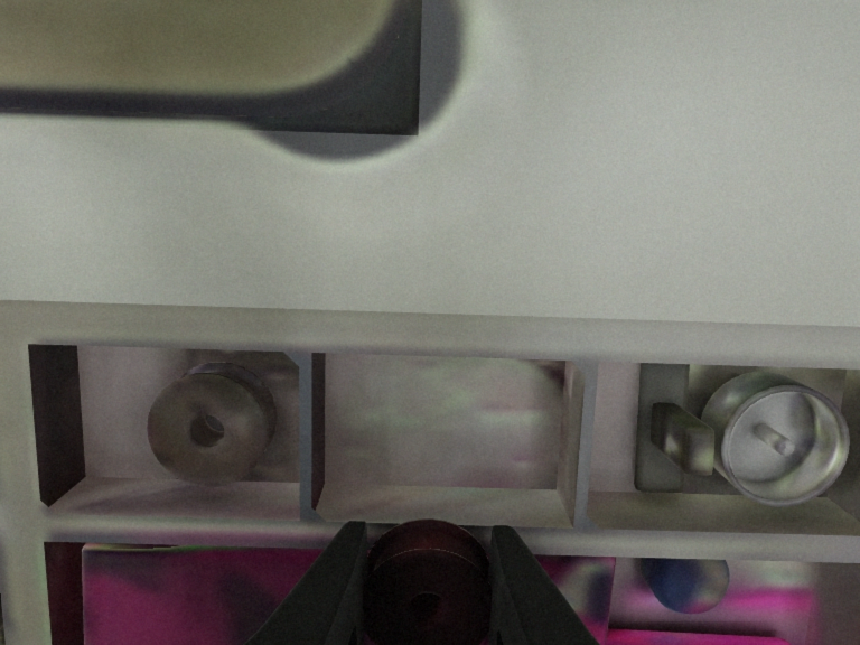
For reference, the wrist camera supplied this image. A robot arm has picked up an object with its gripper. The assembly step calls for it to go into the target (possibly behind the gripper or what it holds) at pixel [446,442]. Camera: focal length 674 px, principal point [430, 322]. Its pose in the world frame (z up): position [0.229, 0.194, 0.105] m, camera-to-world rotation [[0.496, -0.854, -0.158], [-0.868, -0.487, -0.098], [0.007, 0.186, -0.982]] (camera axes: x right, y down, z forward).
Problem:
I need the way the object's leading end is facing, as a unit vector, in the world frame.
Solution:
[0.10, 0.04, -0.99]
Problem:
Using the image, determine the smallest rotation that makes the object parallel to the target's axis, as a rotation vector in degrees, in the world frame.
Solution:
[-3, 5, 0]
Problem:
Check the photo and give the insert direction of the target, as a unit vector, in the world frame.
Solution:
[0.00, 0.00, -1.00]
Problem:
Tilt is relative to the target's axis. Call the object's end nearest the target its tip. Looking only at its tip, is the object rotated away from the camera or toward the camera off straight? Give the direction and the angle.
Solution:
Toward the camera, 6°
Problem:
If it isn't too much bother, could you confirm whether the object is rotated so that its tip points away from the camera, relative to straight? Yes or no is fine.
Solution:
No
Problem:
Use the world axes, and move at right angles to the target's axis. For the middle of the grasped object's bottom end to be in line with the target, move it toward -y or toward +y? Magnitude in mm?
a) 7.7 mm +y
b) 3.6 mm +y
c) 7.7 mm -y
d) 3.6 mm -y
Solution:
a
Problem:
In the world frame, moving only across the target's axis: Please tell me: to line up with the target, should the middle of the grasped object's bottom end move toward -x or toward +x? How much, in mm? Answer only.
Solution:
19.6 mm +x
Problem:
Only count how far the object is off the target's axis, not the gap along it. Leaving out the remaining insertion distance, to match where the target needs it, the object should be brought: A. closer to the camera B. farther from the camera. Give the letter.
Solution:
A
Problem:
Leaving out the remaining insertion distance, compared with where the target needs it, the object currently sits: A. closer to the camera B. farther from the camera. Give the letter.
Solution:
B
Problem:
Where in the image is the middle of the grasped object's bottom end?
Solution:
[427, 573]
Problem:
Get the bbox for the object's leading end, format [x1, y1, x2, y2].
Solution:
[364, 518, 490, 625]
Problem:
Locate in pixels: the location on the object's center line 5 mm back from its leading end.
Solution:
[427, 594]
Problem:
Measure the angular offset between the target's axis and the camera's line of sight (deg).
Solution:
21
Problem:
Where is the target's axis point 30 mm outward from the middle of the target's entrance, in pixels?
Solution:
[453, 533]
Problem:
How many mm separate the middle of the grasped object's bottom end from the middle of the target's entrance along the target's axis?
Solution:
4.4 mm
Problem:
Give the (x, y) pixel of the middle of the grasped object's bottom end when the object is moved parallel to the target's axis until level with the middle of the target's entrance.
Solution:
[427, 559]
